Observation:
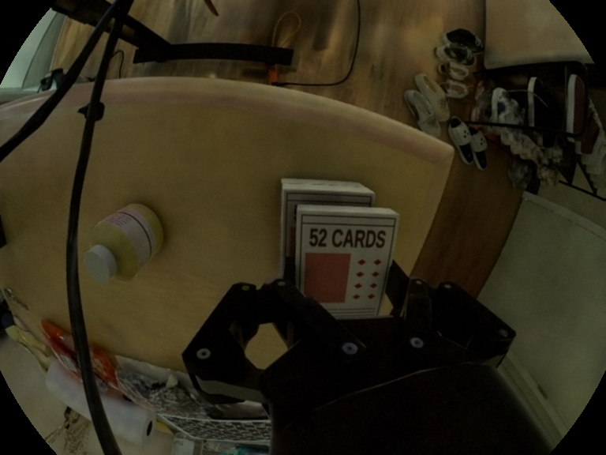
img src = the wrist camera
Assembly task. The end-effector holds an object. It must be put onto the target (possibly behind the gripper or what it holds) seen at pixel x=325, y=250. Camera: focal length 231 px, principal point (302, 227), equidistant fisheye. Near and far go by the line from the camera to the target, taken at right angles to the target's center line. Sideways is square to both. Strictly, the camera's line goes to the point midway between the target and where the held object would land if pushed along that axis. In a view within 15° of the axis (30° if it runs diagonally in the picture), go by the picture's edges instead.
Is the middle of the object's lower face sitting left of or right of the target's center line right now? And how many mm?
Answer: Right, 6 mm

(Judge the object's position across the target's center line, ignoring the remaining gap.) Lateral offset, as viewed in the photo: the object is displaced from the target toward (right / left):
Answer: Right

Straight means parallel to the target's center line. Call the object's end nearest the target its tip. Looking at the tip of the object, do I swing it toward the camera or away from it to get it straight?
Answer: Toward

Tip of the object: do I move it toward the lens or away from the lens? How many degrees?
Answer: Toward the lens, 7°

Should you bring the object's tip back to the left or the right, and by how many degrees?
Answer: The left, 2°

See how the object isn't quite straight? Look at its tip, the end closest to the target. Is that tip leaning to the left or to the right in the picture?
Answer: Right

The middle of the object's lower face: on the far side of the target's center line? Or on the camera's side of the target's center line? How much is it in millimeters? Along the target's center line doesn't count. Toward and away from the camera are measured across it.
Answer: Far side, 13 mm

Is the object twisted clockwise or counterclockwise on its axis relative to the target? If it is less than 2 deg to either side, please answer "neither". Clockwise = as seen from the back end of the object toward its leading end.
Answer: neither

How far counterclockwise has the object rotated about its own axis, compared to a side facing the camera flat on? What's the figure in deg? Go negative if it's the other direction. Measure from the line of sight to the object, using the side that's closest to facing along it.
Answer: -23

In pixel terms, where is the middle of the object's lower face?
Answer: (340, 266)

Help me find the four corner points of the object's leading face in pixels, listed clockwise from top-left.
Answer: (297, 204), (390, 208), (371, 313), (294, 314)

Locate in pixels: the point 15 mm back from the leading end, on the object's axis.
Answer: (343, 276)

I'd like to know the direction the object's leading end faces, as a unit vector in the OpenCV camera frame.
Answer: [-0.01, -0.29, 0.96]

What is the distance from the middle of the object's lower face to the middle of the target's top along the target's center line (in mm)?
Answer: 9 mm

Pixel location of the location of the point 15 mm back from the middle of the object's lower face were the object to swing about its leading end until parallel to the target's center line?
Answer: (344, 277)

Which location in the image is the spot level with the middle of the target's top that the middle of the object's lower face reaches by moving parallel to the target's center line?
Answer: (337, 260)

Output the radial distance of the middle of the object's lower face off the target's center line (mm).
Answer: 14 mm
